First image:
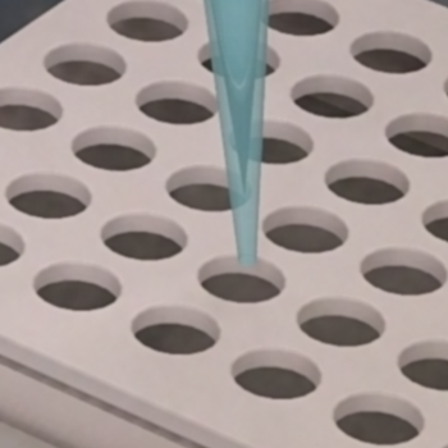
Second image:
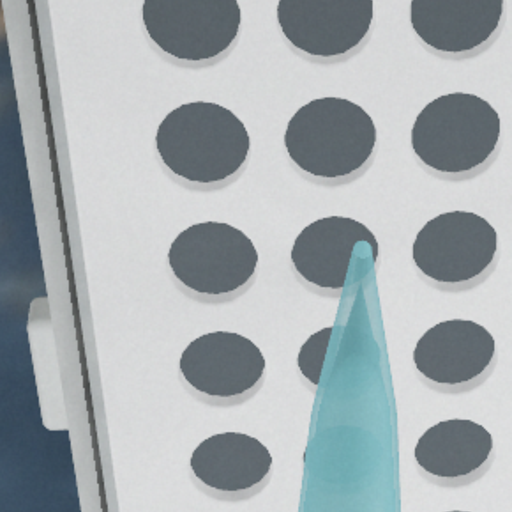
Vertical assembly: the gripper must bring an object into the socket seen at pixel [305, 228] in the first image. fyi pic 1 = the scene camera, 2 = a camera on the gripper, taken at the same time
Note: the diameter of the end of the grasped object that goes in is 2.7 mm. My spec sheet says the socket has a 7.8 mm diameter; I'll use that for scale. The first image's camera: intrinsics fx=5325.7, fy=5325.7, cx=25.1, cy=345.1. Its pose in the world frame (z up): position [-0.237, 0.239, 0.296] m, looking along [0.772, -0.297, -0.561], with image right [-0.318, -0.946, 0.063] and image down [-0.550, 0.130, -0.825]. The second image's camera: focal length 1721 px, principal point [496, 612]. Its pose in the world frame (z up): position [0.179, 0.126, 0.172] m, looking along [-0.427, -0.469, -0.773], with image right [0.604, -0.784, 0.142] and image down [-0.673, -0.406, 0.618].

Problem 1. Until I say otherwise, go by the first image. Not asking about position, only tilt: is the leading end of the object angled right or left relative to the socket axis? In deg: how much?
7° right
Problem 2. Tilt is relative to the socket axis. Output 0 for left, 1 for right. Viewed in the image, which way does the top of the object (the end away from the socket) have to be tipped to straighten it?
1
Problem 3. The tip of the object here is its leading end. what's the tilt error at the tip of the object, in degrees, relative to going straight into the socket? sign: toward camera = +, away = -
-3°
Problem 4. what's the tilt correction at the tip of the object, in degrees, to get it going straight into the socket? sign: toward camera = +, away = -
+3°
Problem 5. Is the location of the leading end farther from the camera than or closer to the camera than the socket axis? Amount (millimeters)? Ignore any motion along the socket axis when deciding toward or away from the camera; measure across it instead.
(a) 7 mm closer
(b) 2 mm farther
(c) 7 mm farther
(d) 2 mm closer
a
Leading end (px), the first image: [247, 261]
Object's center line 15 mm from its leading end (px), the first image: [241, 121]
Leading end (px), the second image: [362, 249]
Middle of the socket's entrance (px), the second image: [456, 253]
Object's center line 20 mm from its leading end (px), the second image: [357, 347]
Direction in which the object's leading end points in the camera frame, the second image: [-0.05, -0.55, 0.83]
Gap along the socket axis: 0 mm
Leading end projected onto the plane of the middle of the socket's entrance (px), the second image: [362, 248]
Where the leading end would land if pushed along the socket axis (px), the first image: [247, 263]
